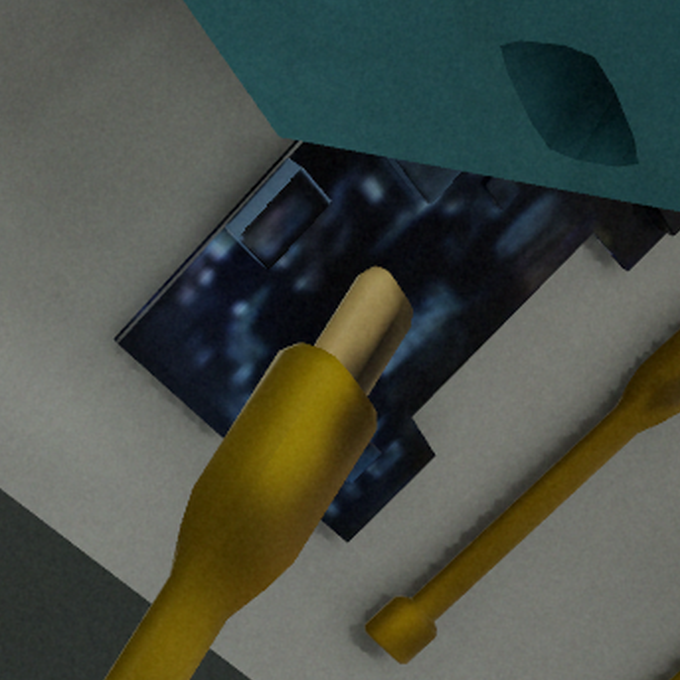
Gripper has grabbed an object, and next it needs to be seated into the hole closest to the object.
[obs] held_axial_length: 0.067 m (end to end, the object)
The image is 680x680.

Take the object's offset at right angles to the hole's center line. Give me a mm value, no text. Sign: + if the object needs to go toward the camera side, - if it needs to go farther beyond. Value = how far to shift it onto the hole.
7.6

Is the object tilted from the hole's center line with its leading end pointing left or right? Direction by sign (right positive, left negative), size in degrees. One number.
1

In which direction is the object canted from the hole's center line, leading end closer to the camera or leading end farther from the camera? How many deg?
farther, 1°

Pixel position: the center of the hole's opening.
[570, 106]

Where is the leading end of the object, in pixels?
[392, 289]

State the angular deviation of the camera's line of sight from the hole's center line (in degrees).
62°

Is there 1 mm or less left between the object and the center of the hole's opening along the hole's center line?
no

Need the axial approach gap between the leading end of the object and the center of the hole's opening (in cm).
1.23 cm

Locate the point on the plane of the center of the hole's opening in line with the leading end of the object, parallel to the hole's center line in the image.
[488, 131]
